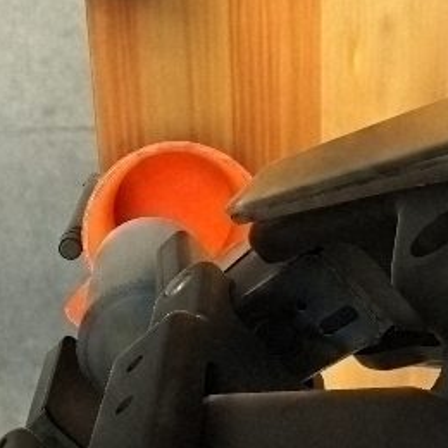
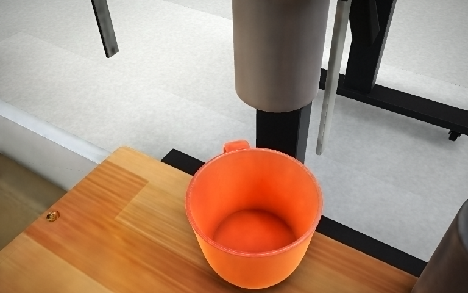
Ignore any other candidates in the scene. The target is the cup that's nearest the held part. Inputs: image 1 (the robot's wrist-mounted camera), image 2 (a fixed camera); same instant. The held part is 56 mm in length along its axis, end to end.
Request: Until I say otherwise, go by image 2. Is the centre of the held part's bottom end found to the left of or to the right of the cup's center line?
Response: right
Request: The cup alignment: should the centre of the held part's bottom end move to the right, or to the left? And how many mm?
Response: 7.6 mm left
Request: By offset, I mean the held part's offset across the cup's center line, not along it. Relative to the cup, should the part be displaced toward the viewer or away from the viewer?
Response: Toward the viewer
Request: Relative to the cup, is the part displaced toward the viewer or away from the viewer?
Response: Away from the viewer
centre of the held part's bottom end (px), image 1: (151, 272)
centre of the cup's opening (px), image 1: (177, 238)
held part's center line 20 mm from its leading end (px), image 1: (150, 297)
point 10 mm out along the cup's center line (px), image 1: (178, 246)
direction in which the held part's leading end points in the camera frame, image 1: [-0.06, -0.34, 0.94]
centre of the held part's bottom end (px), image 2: (276, 87)
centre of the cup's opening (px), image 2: (253, 195)
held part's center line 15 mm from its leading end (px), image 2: (278, 48)
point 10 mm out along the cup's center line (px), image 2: (253, 179)
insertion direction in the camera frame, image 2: [0.03, 0.71, 0.70]
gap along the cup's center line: 52.2 mm
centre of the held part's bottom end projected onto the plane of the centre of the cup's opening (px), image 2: (271, 186)
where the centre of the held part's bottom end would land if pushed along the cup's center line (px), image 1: (150, 225)
